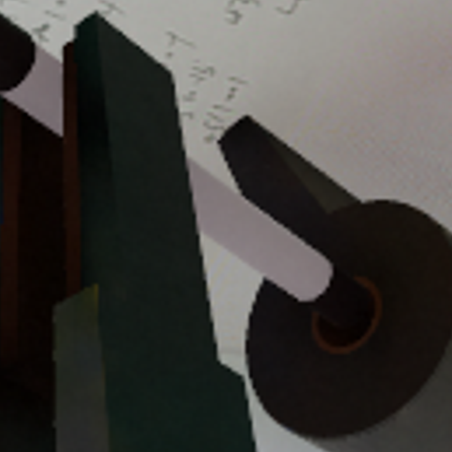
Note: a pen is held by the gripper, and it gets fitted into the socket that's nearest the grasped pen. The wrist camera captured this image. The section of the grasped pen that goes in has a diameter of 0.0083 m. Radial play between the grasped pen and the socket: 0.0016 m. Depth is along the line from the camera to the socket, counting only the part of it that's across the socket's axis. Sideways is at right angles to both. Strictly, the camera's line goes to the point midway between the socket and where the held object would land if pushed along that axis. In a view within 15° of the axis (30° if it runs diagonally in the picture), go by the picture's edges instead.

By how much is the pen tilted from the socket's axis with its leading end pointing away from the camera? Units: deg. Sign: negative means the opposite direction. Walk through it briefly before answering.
If it were straight, the pen would be seen about 42° from end-on
It's seen about 41° from end-on
Its back end leans 42 - 41 = 1° toward the camera, so its leading end points away from the camera
So: 1

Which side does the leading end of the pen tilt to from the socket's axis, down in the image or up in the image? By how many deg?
down, 1 deg
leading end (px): (351, 307)
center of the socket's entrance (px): (345, 314)
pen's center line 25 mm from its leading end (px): (262, 243)
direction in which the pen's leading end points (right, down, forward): [0.67, 0.47, 0.58]
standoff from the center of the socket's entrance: 0.2 mm
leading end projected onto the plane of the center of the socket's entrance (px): (352, 307)
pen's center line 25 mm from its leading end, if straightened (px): (259, 244)
